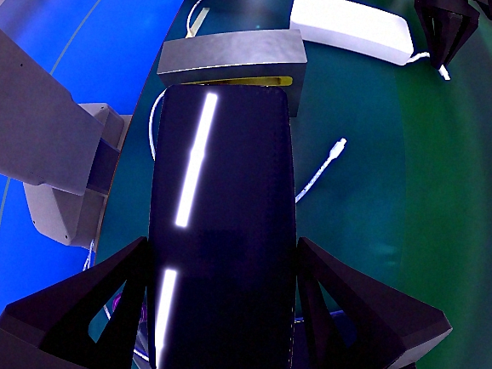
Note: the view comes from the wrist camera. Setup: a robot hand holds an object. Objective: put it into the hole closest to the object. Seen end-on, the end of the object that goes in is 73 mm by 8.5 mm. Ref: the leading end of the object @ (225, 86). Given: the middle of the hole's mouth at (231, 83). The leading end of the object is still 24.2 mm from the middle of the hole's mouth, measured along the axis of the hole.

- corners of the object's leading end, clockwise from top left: (169, 82), (282, 85), (279, 92), (171, 90)
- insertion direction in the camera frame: [0.02, -0.95, 0.30]
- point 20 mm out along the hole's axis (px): (231, 105)
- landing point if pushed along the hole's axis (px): (226, 57)

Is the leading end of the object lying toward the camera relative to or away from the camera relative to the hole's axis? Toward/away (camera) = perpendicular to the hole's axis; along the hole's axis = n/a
toward

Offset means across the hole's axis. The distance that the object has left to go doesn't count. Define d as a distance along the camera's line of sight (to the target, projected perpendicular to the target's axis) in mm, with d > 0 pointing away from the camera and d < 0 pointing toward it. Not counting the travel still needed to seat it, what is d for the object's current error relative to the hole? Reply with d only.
-29.3

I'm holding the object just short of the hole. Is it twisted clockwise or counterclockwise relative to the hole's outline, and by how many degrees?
Clockwise, 9.6 degrees.

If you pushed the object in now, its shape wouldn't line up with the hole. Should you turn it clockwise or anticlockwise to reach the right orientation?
Turn it anticlockwise.

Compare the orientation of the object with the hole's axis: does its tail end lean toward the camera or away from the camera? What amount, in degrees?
0.1 deg toward
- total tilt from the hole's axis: 0.1 deg
